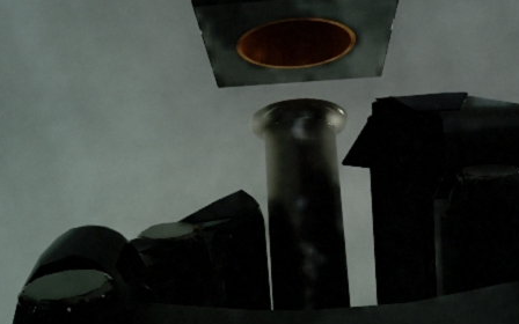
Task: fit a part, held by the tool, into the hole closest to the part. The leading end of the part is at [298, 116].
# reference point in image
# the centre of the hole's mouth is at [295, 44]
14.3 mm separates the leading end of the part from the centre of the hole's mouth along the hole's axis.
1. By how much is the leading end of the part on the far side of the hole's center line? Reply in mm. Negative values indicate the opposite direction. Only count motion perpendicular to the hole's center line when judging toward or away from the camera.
1.7

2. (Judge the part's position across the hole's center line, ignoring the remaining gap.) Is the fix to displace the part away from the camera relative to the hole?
No

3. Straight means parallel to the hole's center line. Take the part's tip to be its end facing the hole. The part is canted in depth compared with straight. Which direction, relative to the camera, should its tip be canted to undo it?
Toward the camera

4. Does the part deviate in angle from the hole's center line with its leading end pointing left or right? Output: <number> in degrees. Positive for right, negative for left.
0
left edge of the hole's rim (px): [241, 48]
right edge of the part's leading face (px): [347, 113]
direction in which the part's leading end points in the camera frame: [-0.04, -0.94, 0.33]
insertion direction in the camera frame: [-0.04, -0.96, 0.27]
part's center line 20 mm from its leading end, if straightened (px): [304, 218]
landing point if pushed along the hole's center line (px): [294, 48]
